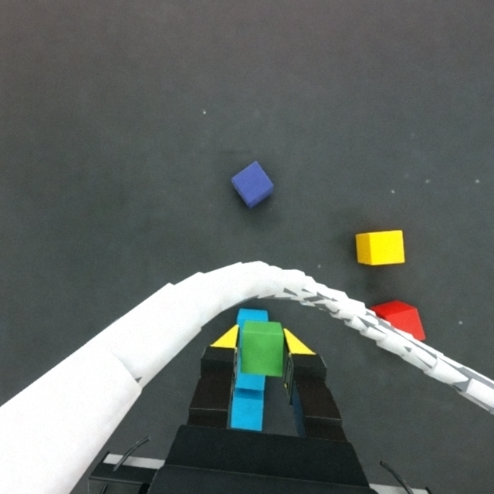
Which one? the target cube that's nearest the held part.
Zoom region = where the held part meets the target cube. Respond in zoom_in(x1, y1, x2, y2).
zoom_in(220, 270, 320, 370)
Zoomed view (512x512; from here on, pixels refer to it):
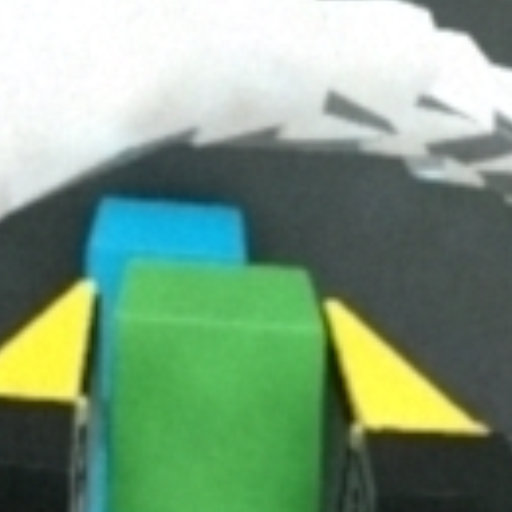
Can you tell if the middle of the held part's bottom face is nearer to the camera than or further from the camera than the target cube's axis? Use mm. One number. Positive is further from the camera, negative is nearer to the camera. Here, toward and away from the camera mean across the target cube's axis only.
-6.8
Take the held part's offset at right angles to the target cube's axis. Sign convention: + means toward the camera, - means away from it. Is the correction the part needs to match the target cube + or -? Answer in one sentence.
The correction is -.
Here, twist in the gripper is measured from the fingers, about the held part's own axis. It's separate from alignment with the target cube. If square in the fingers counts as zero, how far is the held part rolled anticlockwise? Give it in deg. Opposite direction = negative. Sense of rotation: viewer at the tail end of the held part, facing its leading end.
1
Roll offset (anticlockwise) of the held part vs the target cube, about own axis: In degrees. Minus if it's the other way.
1
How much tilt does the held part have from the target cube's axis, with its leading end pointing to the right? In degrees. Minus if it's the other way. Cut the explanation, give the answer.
0
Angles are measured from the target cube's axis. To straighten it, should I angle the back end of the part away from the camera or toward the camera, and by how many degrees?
Away from the camera, 4 degrees
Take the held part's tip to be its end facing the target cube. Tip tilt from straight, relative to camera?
4° away from the camera.
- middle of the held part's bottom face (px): (212, 354)
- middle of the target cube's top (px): (161, 327)
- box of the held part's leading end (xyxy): [118, 256, 306, 454]
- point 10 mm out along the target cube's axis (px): (159, 349)
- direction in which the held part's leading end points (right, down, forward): [0.06, 0.06, 1.00]
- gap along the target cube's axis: 26.8 mm
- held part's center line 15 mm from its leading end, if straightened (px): (213, 396)
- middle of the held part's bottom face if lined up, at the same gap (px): (155, 392)
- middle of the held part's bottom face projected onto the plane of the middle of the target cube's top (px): (211, 294)
